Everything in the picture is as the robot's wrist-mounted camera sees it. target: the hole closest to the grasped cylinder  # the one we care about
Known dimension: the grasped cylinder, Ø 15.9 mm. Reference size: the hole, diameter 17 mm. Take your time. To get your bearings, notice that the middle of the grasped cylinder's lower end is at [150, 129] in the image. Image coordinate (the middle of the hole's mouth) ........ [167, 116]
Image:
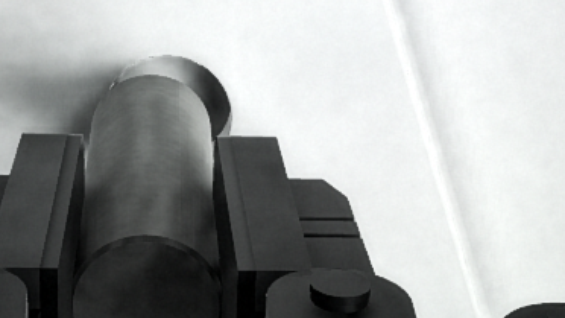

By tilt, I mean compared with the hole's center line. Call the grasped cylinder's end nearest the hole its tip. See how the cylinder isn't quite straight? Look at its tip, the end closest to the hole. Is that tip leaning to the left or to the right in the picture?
Left

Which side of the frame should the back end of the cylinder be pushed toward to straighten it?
Left

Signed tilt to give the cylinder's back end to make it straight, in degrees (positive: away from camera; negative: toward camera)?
-2°

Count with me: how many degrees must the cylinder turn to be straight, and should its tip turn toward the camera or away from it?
2 degrees, away from the camera.

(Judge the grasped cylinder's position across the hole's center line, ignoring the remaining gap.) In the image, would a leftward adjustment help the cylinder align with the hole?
No

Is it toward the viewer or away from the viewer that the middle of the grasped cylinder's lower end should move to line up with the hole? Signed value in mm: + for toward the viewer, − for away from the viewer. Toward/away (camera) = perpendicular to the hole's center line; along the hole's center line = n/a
1.1

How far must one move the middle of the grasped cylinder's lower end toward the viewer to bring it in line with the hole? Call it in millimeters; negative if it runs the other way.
1.1
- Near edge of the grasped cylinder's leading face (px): [161, 74]
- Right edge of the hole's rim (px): [230, 128]
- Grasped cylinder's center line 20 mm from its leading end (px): [149, 190]
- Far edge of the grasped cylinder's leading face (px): [140, 183]
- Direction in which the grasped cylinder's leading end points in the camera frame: [0.01, -0.39, 0.92]
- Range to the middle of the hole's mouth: 19.1 cm
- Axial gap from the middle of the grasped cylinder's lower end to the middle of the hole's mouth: 3.3 mm
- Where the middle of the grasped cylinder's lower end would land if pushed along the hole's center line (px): [152, 121]
